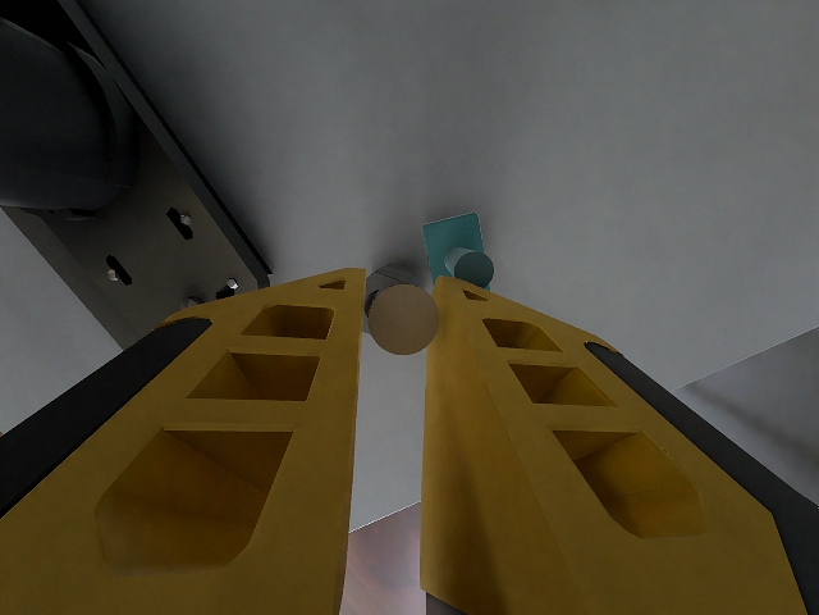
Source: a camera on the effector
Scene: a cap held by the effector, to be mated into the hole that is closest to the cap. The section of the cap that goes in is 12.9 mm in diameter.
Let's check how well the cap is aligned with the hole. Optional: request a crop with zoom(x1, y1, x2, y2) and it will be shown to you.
zoom(310, 260, 440, 390)
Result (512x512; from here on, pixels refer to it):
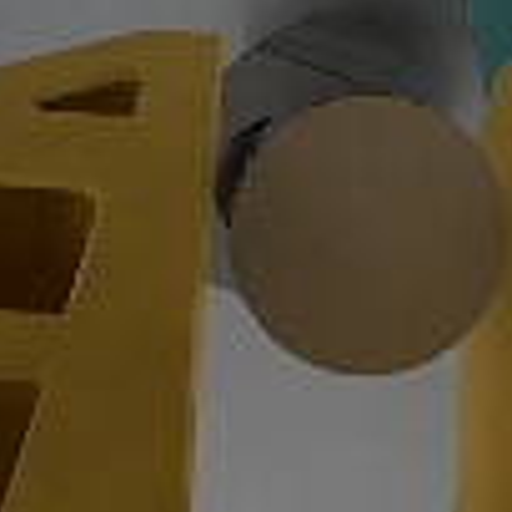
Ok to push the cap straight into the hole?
Not yet. Tilt the cap's rear end 11° left and 8° down in the image, pivoting on its leading end. Move the cap 3.1 mm left and 2.0 mm down in the image. Then slide it straight in.
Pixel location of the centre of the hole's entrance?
[284, 188]
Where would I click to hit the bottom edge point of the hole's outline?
[286, 258]
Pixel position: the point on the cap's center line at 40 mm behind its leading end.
[361, 226]
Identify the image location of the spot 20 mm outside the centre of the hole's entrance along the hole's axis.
[243, 250]
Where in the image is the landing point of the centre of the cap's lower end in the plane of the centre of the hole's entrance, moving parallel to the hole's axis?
[316, 167]
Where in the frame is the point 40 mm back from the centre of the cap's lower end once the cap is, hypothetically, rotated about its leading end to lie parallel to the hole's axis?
[222, 330]
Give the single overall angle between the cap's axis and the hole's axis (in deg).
14°
